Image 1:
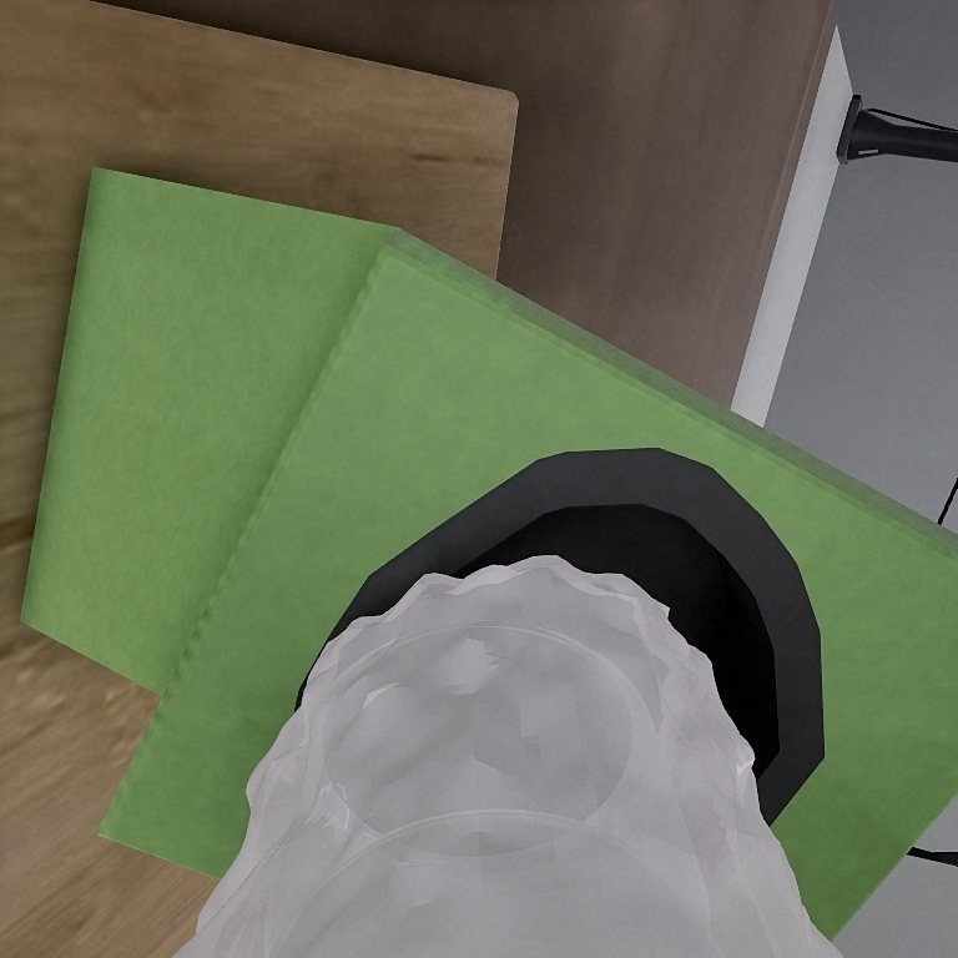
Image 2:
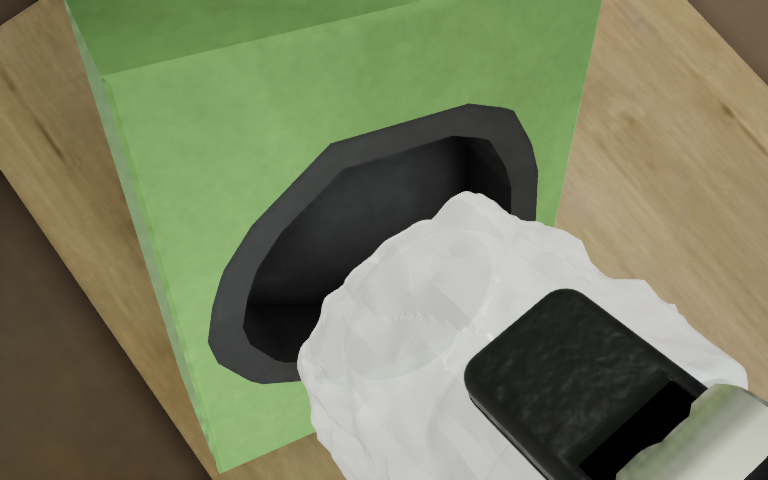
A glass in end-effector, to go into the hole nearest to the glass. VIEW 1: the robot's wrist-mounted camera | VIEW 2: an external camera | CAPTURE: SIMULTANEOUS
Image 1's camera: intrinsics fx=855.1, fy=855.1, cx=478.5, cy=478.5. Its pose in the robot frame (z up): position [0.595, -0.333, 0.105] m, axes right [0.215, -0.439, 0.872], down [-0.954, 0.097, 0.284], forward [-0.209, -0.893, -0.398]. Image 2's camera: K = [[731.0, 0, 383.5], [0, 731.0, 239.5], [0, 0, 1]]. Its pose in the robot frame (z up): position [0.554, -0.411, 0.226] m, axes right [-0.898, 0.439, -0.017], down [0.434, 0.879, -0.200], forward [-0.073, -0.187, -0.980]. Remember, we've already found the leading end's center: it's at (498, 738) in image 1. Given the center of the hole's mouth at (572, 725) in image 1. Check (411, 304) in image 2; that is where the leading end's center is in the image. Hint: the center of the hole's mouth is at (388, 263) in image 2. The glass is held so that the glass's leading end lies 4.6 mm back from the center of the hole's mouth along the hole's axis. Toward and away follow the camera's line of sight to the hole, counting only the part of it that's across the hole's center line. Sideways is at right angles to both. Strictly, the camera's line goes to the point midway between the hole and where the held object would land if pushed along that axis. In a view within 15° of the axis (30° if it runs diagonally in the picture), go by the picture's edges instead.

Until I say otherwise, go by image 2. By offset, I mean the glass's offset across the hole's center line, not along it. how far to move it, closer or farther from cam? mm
closer, 10.0 mm
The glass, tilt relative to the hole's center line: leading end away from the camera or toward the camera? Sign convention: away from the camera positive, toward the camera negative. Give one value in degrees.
0.3
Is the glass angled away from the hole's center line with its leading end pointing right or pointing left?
left
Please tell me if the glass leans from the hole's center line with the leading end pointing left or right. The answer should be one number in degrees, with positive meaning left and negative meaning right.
7.0
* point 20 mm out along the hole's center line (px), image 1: (599, 837)
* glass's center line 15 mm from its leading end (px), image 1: (507, 837)
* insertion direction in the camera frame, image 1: [-0.04, -0.33, 0.94]
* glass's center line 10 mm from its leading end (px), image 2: (441, 333)
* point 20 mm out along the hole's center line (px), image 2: (438, 331)
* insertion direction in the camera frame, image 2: [-0.46, -0.60, 0.65]
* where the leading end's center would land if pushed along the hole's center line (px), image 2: (401, 290)
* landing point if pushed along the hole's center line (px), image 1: (496, 716)
